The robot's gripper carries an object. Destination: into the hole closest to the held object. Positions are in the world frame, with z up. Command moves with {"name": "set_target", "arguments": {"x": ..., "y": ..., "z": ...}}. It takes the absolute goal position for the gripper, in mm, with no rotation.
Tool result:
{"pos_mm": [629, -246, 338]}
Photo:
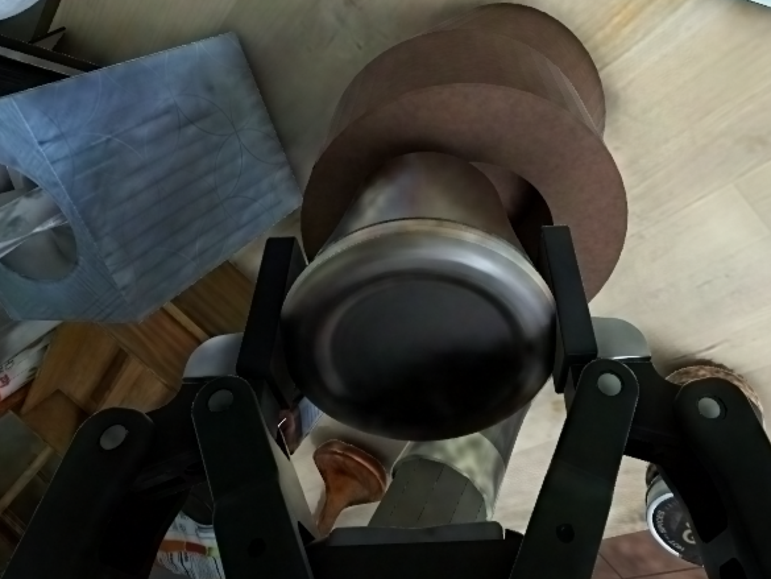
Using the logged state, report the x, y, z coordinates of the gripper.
[629, -246, 338]
